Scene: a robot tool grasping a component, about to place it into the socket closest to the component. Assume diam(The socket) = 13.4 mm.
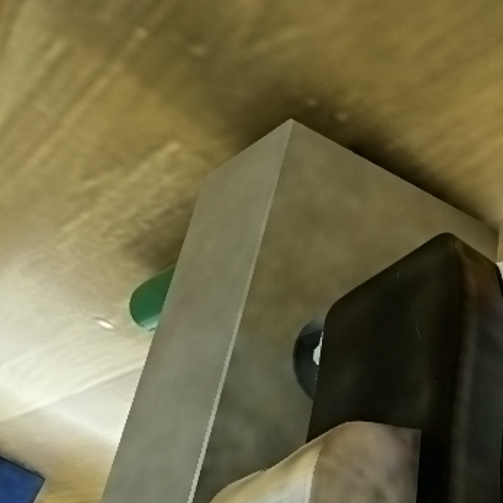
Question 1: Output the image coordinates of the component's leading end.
(317, 356)

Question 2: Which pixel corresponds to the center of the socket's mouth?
(330, 360)

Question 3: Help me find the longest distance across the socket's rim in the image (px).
91 px

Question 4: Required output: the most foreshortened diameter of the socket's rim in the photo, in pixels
72 px

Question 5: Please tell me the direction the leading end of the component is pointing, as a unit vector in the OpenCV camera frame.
[-0.67, 0.28, 0.69]

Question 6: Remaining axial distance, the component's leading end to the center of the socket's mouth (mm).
2 mm

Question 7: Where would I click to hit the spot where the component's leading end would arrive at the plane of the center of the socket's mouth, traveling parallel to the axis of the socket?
(308, 359)

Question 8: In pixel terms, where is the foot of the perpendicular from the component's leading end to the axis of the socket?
(339, 358)

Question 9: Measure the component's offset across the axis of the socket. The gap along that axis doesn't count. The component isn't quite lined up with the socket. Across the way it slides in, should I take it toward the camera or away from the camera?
away

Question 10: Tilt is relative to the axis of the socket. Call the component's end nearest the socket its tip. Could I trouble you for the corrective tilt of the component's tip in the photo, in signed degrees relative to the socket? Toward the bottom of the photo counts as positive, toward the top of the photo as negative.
+4°

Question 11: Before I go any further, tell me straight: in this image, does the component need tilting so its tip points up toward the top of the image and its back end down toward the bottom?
No
